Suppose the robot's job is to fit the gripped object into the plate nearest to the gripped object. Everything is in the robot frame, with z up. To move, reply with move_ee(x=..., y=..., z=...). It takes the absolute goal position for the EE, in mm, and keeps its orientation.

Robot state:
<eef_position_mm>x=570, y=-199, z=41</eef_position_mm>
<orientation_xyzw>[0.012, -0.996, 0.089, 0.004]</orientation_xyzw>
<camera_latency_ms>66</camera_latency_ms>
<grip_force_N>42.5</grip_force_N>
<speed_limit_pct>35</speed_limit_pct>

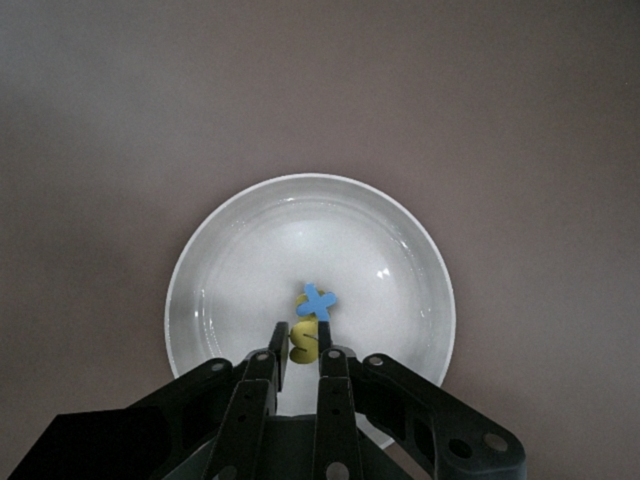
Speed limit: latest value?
35%
